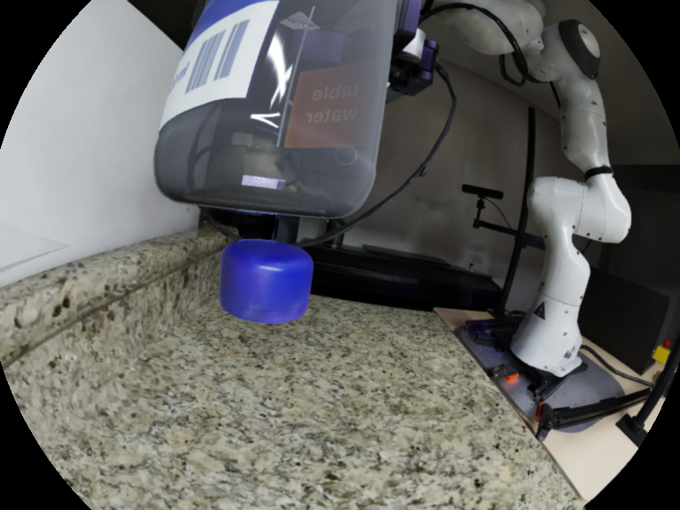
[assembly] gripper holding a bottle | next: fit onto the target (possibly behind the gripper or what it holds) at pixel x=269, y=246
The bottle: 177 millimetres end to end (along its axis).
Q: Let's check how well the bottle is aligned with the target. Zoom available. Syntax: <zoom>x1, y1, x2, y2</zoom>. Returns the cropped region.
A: <zoom>50, 0, 410, 360</zoom>
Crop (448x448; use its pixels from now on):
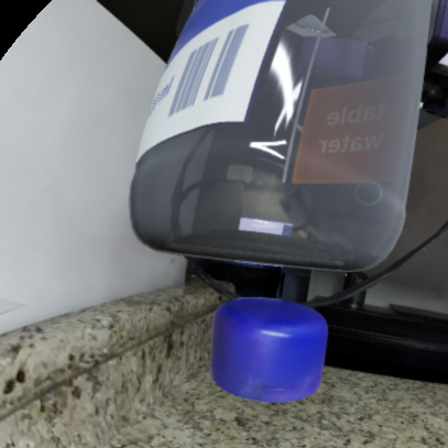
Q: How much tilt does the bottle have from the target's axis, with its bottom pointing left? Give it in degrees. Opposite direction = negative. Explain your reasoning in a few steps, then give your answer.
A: Bottom at (256, 258)
50 mm back along its center line: (292, 77)
If it were straight, that would be at (296, 76)
The difference has a component of 4.1 px left
At about 3.74 px/mm, that's 4.1 / 3.74 = 1.1 mm
Its back end leans asin(1.1 / 50) = 1° that way, so its bottom points right
Answer: -1
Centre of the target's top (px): (272, 306)
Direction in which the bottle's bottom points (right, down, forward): [-0.15, 0.97, 0.19]
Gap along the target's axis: 11.7 mm
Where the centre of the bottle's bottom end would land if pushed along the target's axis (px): (250, 304)
